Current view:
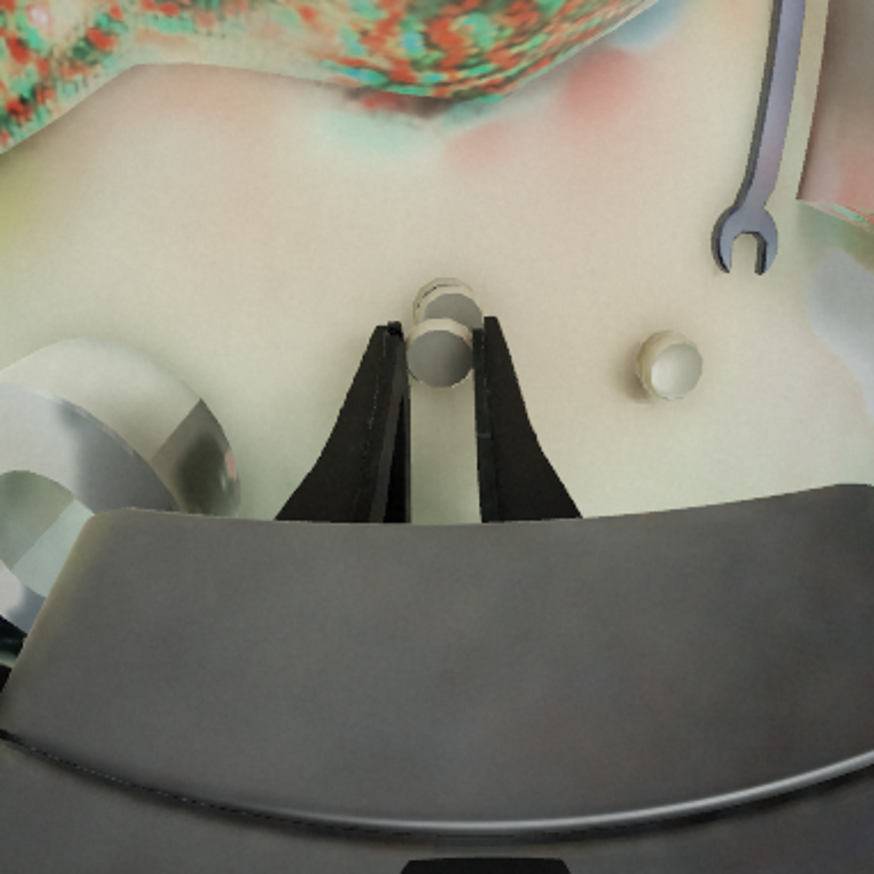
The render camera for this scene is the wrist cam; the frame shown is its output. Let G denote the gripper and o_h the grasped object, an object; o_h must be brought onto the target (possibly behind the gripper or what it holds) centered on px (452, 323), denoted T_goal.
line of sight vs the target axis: 15°
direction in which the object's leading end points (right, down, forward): [0.09, -0.40, 0.91]
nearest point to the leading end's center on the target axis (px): (454, 328)
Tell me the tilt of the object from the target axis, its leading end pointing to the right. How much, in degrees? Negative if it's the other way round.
9
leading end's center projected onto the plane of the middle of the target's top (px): (439, 343)
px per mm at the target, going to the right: 4.5
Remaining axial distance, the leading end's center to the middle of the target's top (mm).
Unclear from nearly end-on: roughly 0 to 9 mm. A side view would help.
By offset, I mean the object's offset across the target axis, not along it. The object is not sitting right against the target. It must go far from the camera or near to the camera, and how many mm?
Near to the camera, by 3.6 mm.
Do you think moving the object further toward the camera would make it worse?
No
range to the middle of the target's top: 13.5 cm
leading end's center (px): (440, 349)
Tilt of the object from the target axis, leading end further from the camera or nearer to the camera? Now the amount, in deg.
Can't tell exactly from this view: probably between 19° nearer and 9° further. A closer look or another angle would help.
